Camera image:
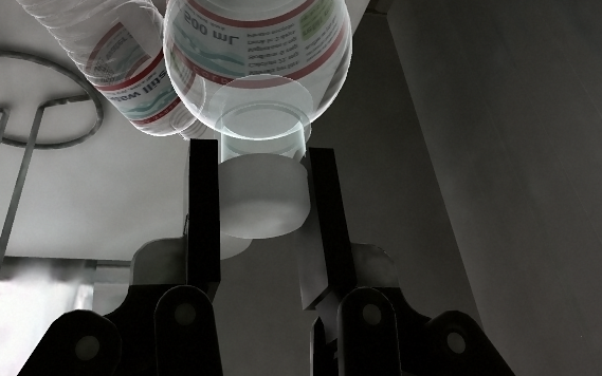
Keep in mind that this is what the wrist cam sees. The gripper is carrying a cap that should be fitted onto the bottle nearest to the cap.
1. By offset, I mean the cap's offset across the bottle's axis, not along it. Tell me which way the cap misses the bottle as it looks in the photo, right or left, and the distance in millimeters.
Left, 2.2 millimeters

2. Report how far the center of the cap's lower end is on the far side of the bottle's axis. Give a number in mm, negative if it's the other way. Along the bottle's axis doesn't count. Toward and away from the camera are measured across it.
0.4

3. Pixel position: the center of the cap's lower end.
[257, 181]

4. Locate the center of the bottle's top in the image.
[262, 135]

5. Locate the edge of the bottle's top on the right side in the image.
[311, 131]

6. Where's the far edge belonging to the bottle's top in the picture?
[263, 161]

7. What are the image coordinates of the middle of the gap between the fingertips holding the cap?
[256, 159]

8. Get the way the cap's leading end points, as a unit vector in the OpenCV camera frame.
[-0.05, -0.80, 0.59]

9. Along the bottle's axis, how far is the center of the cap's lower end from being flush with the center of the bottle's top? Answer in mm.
15.2 mm

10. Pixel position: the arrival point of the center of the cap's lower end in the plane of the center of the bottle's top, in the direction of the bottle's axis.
[255, 136]
